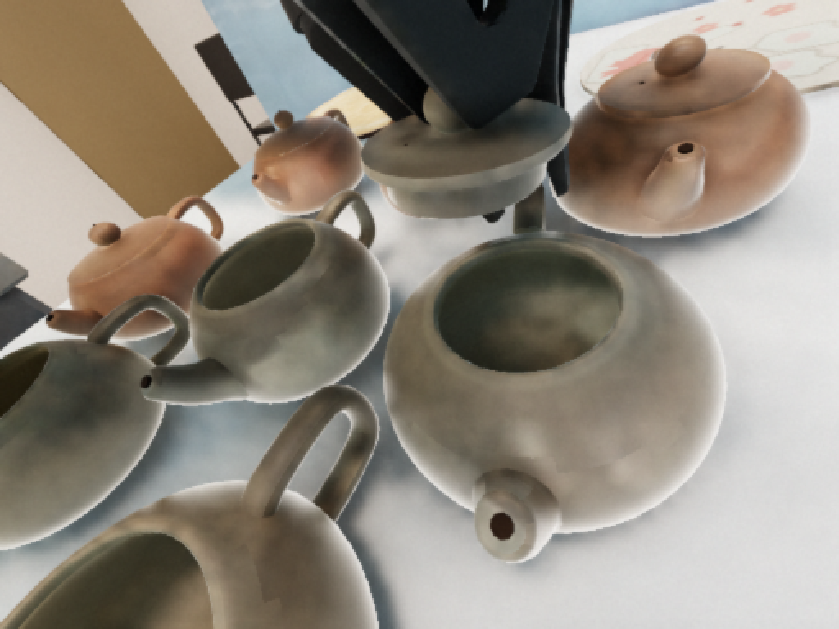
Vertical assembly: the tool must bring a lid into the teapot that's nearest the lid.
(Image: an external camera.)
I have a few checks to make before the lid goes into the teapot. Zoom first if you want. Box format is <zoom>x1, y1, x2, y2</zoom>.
<zoom>310, 130, 690, 510</zoom>
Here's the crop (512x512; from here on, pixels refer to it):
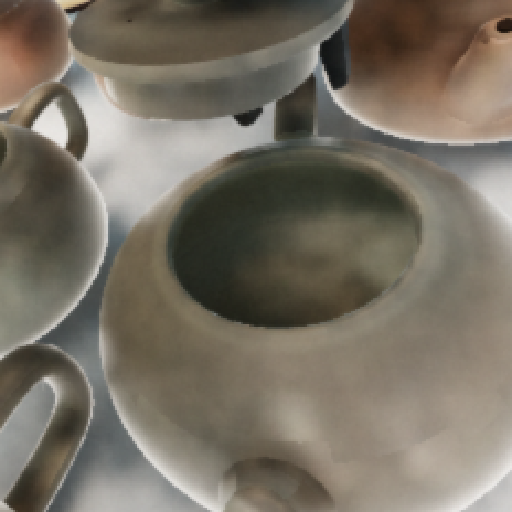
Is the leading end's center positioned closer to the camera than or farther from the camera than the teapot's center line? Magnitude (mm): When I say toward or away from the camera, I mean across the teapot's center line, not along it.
Farther, 22.1 mm
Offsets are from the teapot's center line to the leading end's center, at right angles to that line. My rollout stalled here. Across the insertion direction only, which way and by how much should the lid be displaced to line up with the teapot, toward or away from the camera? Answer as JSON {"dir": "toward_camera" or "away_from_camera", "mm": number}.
{"dir": "toward_camera", "mm": 22.1}
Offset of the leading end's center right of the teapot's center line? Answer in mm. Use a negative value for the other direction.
-7.2
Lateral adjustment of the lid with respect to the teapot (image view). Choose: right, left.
Right
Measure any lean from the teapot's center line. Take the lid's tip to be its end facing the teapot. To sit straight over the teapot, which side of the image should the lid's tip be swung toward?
Right
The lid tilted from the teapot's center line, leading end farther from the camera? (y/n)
No
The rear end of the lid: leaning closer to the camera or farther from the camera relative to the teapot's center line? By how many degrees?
Farther, 2.6°
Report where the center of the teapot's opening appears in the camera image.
[281, 225]
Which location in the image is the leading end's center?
[207, 67]
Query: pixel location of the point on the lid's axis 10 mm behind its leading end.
[202, 6]
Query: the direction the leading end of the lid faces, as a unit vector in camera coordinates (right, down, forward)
[0.18, 0.69, 0.70]
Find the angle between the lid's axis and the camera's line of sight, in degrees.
65.9°
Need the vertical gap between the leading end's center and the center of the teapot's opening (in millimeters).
19.7 mm
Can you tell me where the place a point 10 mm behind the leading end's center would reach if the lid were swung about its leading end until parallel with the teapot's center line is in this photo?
[194, 9]
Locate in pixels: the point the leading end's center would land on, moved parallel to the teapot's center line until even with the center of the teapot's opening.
[227, 155]
